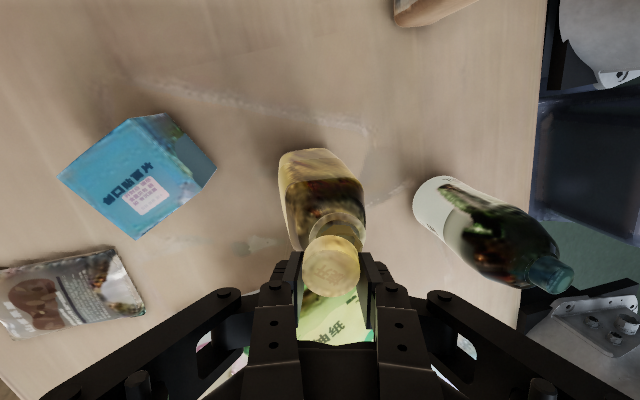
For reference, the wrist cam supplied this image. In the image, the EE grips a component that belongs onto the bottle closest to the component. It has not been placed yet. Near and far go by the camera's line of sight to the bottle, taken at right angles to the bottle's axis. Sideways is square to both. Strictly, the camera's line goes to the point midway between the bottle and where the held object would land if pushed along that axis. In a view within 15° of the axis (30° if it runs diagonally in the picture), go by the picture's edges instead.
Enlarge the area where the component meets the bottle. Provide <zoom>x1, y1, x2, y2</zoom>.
<zoom>270, 200, 380, 310</zoom>
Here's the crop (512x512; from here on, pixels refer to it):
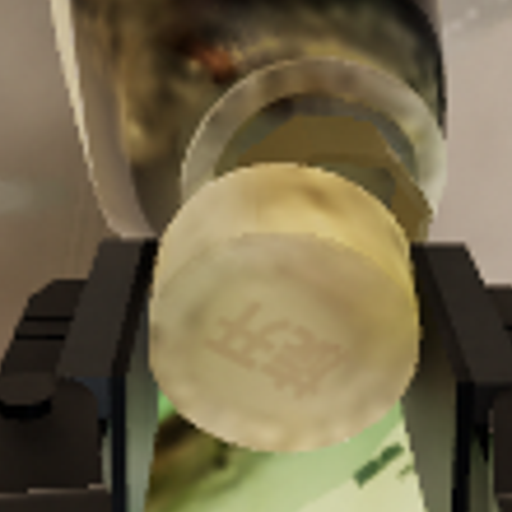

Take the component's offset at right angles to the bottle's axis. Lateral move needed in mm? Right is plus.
7.4 mm

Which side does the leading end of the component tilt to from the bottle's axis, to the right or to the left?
right

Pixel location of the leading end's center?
[282, 271]

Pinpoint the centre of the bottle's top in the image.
[336, 239]

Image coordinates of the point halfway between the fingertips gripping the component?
[282, 342]

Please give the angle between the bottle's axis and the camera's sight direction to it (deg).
34

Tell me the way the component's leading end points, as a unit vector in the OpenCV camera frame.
[-0.01, -0.36, 0.93]

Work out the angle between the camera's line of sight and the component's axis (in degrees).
33

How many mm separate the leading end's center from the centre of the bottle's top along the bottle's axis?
5.7 mm

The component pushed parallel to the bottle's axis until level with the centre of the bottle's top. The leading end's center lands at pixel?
[273, 246]

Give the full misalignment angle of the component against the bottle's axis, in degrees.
9
